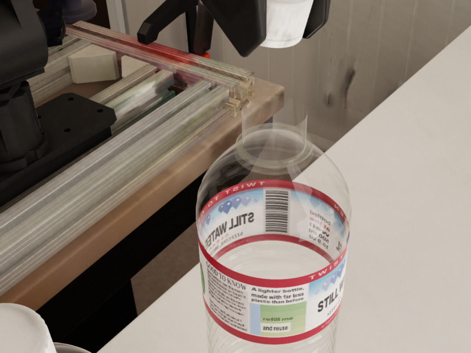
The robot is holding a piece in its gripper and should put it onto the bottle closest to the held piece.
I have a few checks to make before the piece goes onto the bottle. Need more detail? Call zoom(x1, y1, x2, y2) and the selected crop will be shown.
zoom(140, 0, 430, 290)
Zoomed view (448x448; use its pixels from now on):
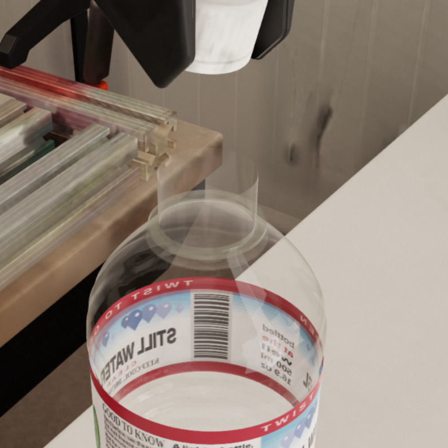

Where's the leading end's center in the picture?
[189, 38]

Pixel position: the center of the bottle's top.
[207, 220]

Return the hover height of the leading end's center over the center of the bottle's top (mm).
47.3 mm

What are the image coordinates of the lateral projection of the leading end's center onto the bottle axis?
[208, 41]

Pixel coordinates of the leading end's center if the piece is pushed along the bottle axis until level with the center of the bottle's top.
[191, 215]

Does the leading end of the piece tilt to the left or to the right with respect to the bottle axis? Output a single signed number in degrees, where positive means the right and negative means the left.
-14.2

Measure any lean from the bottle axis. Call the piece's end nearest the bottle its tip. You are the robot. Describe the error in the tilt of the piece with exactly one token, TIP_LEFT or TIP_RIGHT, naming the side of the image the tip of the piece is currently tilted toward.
TIP_LEFT

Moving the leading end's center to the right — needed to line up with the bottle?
Yes

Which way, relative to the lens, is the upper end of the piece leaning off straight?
Toward the lens

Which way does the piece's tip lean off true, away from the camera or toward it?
Away

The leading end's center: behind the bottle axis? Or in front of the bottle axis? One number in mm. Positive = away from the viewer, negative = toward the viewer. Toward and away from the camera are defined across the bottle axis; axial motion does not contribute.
2.1

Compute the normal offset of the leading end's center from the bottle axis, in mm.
4.5 mm
